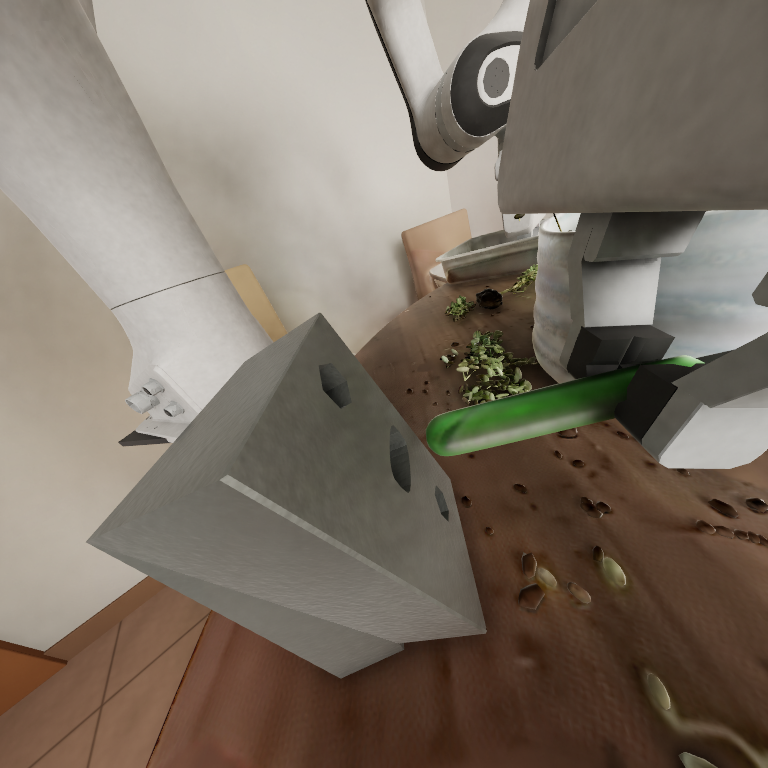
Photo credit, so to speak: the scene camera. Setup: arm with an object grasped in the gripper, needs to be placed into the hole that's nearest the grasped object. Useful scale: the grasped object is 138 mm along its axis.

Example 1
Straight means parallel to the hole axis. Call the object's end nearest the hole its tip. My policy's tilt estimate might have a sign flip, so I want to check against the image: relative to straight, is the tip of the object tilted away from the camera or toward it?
The tip is tilted toward the camera.
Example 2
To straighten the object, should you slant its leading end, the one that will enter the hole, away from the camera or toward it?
away
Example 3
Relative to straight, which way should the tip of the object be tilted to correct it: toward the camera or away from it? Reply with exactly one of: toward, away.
away
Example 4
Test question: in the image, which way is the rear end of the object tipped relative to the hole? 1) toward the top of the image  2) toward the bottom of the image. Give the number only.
2
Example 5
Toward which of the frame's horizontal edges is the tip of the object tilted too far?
Toward the top edge
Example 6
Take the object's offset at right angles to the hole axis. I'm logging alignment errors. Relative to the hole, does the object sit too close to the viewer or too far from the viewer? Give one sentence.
It sits too far from the viewer.
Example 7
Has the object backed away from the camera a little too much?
Yes
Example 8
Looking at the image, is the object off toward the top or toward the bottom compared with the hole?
It's off toward the top of the image.
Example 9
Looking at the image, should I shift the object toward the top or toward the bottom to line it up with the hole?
Shift it toward the bottom of the image.
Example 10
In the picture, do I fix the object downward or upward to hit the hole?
Fix it downward in the picture.
